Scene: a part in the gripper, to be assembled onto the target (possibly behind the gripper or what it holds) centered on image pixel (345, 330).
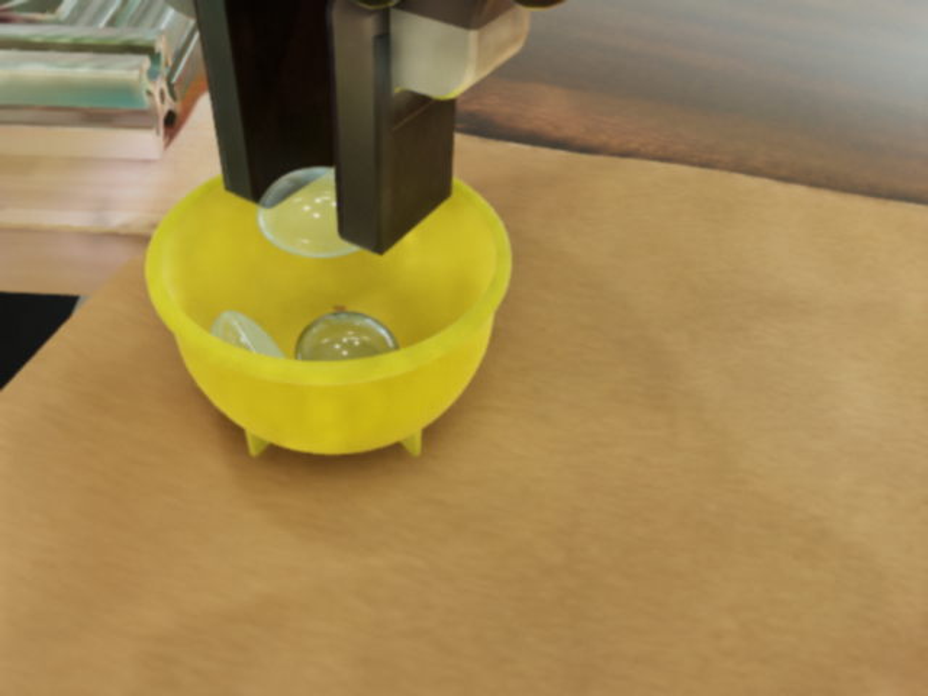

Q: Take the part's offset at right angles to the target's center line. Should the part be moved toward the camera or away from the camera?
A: away from the camera
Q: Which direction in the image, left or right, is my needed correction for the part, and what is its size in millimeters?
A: Right, 3 mm
